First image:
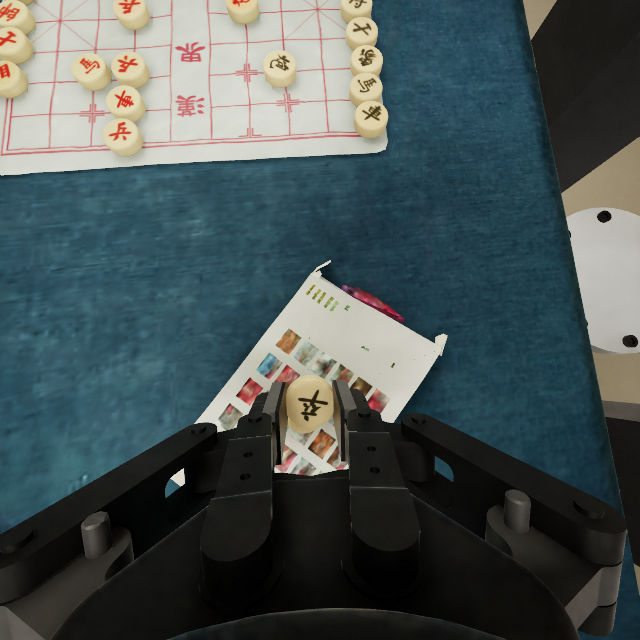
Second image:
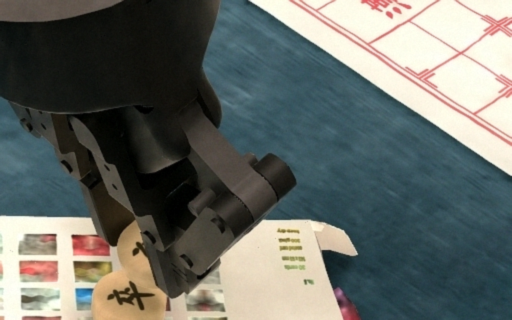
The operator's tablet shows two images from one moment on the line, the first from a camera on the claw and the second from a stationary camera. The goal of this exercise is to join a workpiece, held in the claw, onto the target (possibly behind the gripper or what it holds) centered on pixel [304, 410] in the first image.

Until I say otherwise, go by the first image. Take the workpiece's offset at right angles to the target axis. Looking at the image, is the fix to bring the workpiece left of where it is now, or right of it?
The fix is to bring it left.

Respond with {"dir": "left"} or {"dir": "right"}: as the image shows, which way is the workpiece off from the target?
{"dir": "right"}

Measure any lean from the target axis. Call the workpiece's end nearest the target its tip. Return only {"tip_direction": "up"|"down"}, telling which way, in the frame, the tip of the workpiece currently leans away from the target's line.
{"tip_direction": "up"}

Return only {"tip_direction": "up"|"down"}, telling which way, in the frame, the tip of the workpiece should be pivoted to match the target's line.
{"tip_direction": "down"}

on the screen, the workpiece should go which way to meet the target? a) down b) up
a
